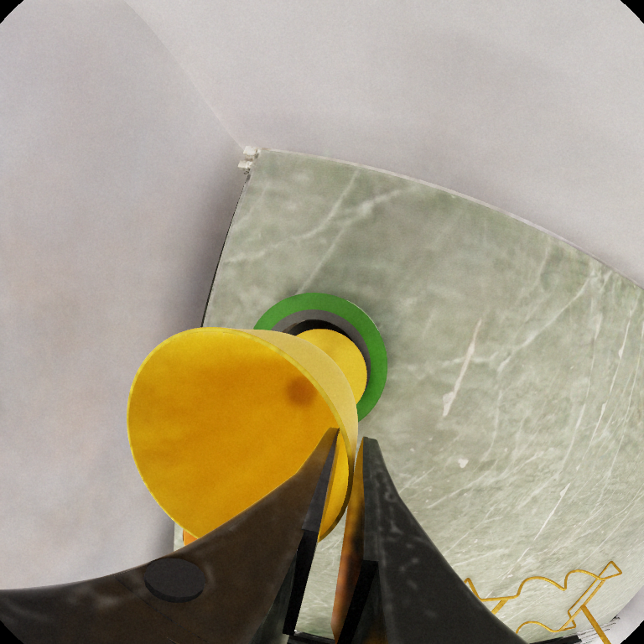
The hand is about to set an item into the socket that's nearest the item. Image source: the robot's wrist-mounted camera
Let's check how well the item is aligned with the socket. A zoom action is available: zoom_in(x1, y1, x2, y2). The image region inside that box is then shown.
zoom_in(140, 310, 440, 610)
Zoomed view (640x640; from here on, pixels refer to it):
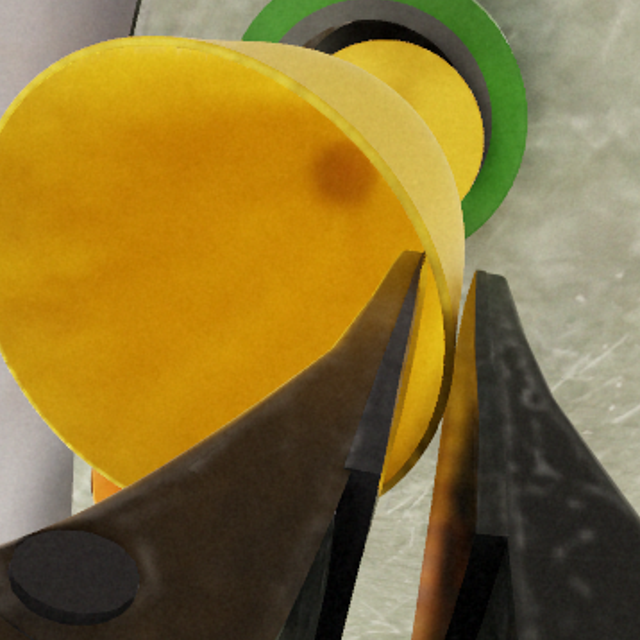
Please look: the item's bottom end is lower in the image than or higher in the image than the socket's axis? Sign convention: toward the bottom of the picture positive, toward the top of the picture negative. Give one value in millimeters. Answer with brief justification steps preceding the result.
Leading end at (385, 138), socket at (369, 121)
Gap along the axis ≈ 2.7 mm
Pushed straight in, it lands at (386, 136)
Its miss has a component of 15.1 px toward the bottom of the picture
Scale that way ≈ 2.5 px/mm
Offset = 15.1 / 2.5 = 6.0 mm
Answer: +6.0
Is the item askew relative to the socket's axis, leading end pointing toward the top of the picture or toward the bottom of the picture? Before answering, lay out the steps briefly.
Leading end at (385, 138)
50 mm back along its center line: (354, 164)
If it were straight, that would be at (360, 172)
The difference has a component of 7.6 px toward the top of the picture
At about 3.08 px/mm, that's 7.6 / 3.08 = 2.5 mm
Its back end leans asin(2.5 / 50) = 3° that way, so its leading end points toward the bottom of the picture
Answer: Down
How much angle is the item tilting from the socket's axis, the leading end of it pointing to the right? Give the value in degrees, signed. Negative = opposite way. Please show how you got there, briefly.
Leading end at (385, 138)
50 mm back along its center line: (354, 164)
If it were straight, that would be at (360, 172)
The difference has a component of 6.5 px to the left
At about 3.15 px/mm, that's 6.5 / 3.15 = 2.1 mm
Its back end leans asin(2.1 / 50) = 2° that way, so its leading end points to the right
Answer: +2
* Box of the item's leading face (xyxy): [292, 40, 483, 231]
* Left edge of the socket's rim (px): (273, 117)
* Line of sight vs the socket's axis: 15°
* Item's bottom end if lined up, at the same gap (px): (368, 122)
